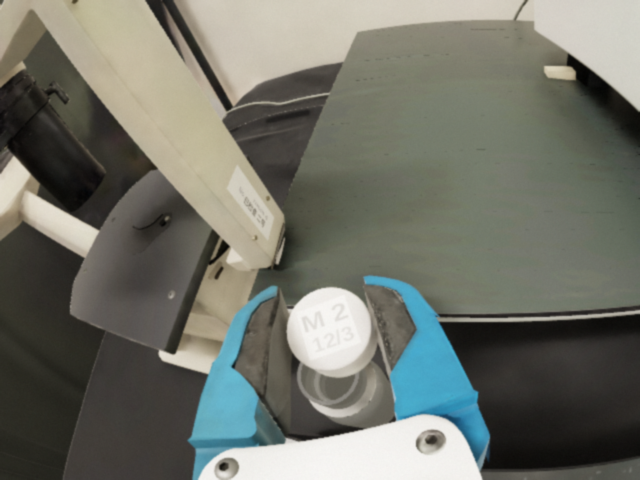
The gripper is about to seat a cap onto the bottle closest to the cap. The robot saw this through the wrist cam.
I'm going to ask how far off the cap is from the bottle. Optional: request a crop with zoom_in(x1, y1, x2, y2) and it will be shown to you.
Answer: zoom_in(240, 230, 470, 460)
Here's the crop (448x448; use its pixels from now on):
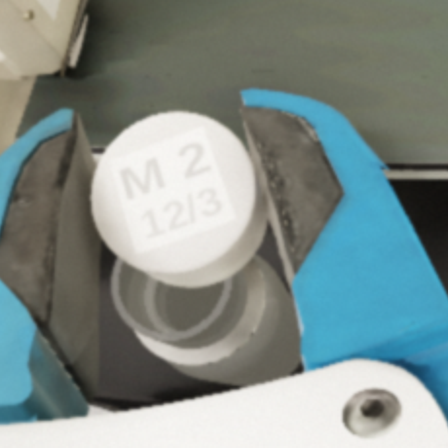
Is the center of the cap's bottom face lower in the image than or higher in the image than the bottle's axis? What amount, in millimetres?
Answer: higher, 16.6 mm
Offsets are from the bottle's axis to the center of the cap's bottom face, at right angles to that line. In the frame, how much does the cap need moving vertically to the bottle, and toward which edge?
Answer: 16.6 mm, toward the bottom edge
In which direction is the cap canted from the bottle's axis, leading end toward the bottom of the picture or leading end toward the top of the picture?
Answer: up
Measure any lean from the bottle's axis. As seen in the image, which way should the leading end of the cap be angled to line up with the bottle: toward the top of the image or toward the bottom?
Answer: bottom
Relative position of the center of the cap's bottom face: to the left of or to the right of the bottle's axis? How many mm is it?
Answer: right, 8.8 mm
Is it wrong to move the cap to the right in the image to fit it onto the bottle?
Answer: Yes
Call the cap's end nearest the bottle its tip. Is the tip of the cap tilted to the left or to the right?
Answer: The tip is tilted to the left.
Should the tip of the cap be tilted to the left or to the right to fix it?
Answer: The tip should be tilted to the right.
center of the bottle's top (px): (170, 279)
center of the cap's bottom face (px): (192, 212)
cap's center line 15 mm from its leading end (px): (180, 200)
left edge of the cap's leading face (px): (119, 218)
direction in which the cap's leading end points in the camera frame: [0.24, 0.48, 0.84]
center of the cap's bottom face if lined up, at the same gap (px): (161, 273)
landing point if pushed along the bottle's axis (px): (199, 220)
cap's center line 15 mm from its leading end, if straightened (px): (177, 194)
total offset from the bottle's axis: 18.8 mm
